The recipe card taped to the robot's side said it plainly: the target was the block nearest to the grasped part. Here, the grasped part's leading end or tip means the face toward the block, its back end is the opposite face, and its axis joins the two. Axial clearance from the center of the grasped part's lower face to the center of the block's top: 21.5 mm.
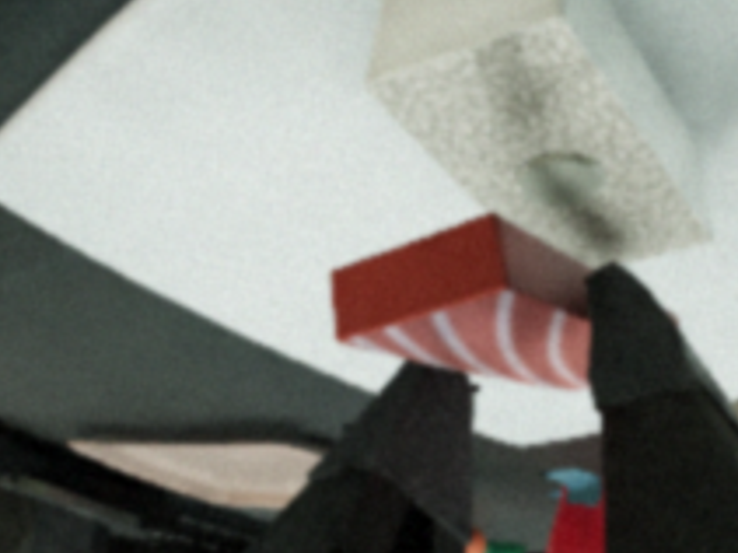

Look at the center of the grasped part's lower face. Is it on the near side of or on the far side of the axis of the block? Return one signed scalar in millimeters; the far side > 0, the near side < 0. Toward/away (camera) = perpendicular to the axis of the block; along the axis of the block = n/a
+0.9

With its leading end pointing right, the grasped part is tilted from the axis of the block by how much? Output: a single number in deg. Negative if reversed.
-12

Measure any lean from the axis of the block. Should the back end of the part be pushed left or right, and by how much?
Left, 12°

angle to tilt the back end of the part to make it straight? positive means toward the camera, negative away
+9°
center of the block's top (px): (560, 185)
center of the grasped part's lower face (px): (539, 300)
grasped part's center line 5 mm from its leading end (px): (545, 329)
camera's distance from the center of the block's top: 13.7 cm
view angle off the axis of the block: 56°
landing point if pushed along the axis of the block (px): (539, 188)
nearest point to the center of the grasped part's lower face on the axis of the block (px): (562, 297)
